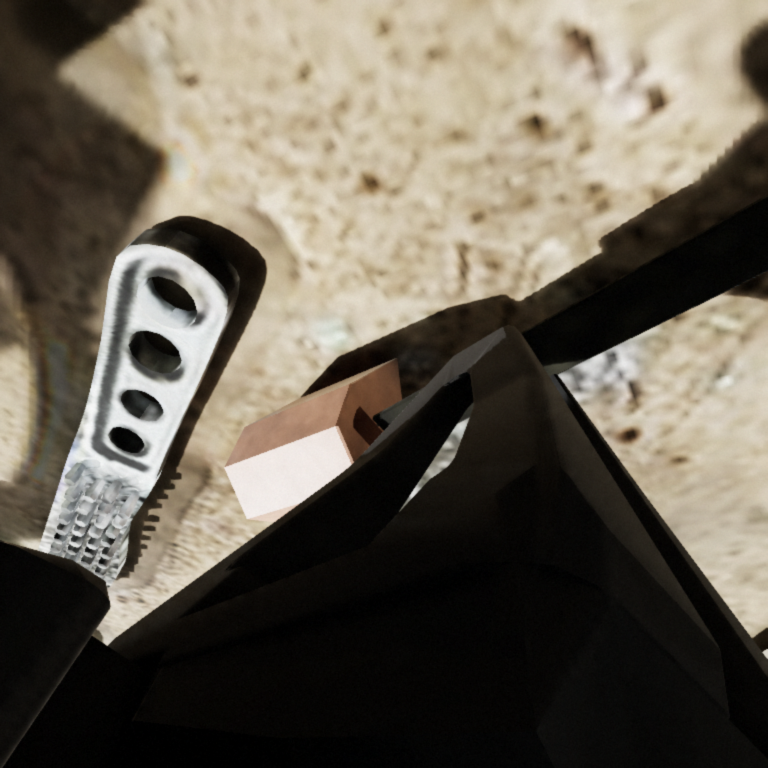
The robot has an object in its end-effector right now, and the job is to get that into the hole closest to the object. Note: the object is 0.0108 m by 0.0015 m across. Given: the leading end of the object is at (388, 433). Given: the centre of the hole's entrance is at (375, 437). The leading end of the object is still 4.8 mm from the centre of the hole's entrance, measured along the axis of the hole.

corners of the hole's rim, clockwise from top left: (358, 404), (397, 448), (392, 470), (351, 425)

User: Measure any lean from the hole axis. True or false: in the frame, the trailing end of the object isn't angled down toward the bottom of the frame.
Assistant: True

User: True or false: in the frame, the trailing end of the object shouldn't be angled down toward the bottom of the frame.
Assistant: False
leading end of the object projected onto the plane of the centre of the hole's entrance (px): (370, 439)

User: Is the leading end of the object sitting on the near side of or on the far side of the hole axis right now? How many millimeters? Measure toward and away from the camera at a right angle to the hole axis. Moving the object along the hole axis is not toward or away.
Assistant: near side, 2.1 mm

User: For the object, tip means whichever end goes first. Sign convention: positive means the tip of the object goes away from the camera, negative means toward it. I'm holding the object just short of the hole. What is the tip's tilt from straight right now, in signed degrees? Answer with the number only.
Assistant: 7

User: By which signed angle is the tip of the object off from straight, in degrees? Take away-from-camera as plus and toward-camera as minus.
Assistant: +7°
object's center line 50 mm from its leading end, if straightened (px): (611, 356)
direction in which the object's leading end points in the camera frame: [-0.70, 0.42, 0.58]

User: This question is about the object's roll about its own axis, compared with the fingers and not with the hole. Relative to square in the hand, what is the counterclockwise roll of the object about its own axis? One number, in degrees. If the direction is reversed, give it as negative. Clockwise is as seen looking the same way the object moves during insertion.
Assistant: -1

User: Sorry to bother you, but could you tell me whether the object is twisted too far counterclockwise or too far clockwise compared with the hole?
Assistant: Clockwise

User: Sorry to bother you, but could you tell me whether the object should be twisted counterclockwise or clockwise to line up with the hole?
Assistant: Counterclockwise
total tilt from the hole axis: 10 deg
